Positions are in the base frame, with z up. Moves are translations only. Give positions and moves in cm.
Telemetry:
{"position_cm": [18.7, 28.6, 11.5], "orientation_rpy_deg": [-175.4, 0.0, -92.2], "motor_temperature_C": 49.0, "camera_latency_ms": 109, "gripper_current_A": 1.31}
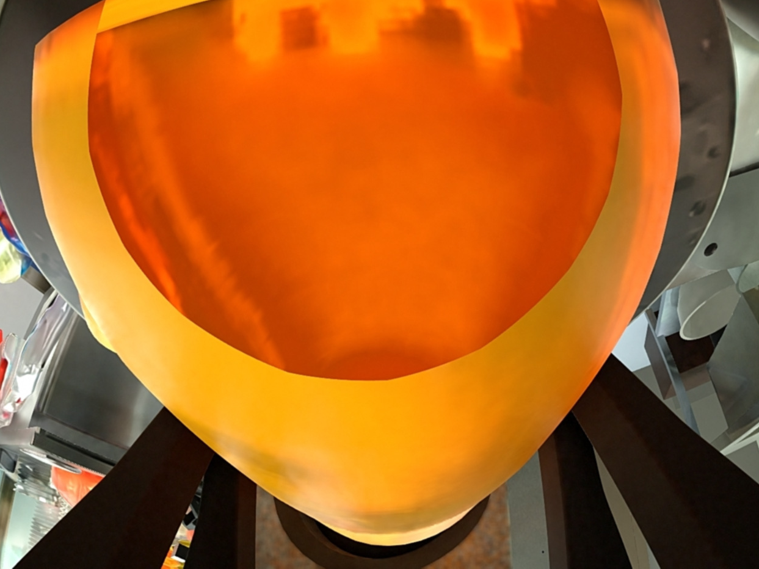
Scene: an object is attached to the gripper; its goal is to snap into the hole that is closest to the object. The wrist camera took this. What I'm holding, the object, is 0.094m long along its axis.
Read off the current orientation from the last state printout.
[-175.4, 0.0, -92.2]
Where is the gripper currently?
[18.7, 28.6, 11.5]
